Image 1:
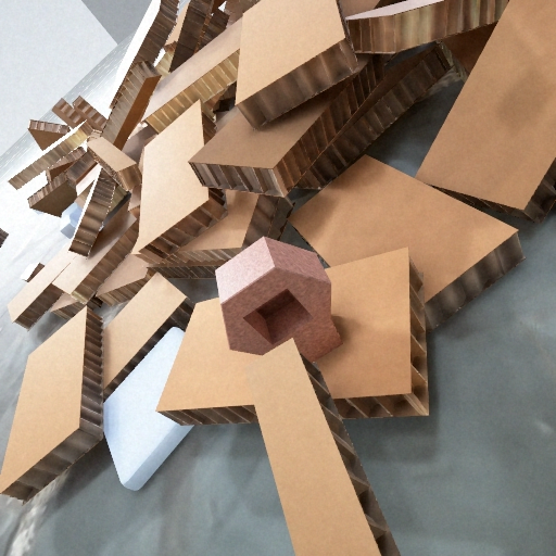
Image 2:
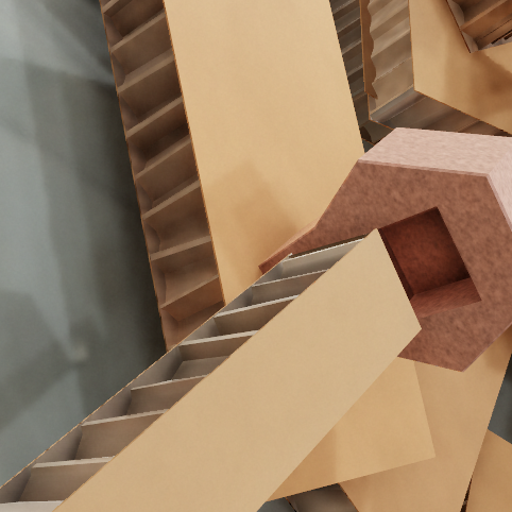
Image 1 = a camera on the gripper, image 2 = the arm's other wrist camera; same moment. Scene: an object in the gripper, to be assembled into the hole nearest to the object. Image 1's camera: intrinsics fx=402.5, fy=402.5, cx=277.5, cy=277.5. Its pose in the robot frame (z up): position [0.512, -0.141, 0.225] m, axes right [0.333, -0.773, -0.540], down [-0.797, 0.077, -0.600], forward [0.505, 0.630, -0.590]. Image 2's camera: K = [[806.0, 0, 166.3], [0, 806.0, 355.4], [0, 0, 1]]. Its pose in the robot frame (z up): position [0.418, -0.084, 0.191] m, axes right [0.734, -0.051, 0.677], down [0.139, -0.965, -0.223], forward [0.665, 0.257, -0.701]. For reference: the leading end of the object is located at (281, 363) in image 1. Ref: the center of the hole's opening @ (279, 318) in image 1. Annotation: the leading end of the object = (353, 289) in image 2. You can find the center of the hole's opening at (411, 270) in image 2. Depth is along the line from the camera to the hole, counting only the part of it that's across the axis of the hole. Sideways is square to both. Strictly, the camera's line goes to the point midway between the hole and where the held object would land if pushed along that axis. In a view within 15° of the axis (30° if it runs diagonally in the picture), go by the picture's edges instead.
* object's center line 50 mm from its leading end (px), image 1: (319, 471)

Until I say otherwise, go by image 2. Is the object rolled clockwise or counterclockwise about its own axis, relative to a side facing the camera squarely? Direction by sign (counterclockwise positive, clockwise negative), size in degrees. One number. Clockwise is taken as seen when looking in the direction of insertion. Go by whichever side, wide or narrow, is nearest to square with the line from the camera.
-25
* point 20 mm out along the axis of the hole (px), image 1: (288, 346)
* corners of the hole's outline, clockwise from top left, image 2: (345, 241), (436, 206), (482, 300), (389, 327)
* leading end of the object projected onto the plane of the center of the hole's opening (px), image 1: (271, 328)
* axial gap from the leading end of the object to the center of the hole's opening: 24.1 mm
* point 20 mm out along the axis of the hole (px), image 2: (383, 304)
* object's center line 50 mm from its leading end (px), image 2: (230, 405)
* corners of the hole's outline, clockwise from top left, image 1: (242, 317), (286, 288), (314, 318), (272, 345)
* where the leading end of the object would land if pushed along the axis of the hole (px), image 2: (390, 249)

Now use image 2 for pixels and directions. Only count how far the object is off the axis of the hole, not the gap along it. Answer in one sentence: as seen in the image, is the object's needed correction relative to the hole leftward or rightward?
Its needed correction is rightward.

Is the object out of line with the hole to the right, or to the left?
left
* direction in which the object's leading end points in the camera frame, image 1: [-0.28, -0.65, 0.70]

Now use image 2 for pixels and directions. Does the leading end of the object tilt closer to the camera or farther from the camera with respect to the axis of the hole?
closer

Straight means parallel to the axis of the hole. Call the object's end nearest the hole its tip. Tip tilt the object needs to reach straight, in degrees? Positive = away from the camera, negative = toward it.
+7°

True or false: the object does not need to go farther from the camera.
False

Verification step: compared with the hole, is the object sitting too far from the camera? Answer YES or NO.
NO

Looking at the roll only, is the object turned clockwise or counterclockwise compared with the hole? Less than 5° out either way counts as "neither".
neither

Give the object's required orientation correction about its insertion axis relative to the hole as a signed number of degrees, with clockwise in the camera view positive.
-3°

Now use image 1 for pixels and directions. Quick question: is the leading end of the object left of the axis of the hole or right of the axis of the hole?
left

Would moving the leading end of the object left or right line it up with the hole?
right

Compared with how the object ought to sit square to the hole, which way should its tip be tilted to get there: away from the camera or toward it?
Away from the camera
